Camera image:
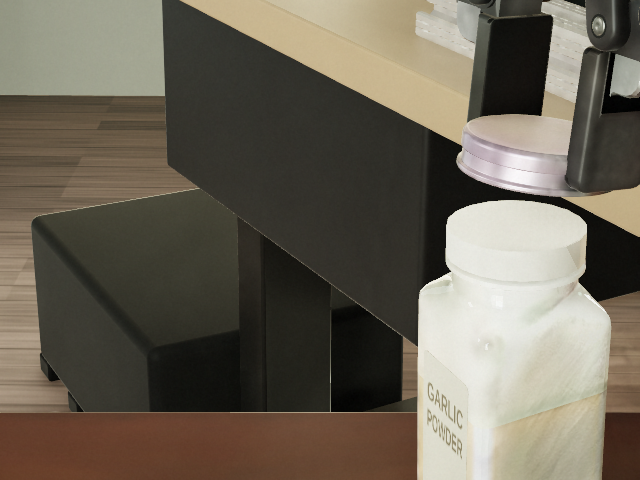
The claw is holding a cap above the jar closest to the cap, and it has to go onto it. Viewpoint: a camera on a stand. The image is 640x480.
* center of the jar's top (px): (516,224)
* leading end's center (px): (537,172)
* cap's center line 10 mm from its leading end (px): (542,137)
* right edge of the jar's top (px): (588,227)
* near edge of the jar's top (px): (515,251)
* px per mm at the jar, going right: 3.7
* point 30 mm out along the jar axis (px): (520,121)
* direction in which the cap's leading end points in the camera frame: [-0.08, 0.94, 0.32]
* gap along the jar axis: 16.6 mm
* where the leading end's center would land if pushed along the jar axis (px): (535,229)

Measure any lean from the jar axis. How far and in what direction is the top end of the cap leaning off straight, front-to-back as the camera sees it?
4° away from the camera

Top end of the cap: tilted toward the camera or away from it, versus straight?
Away

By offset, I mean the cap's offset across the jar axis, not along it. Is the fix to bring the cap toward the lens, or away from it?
Away from the lens, 3.1 mm.

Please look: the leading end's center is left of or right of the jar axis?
right

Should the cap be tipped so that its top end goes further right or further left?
left
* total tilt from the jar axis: 6°
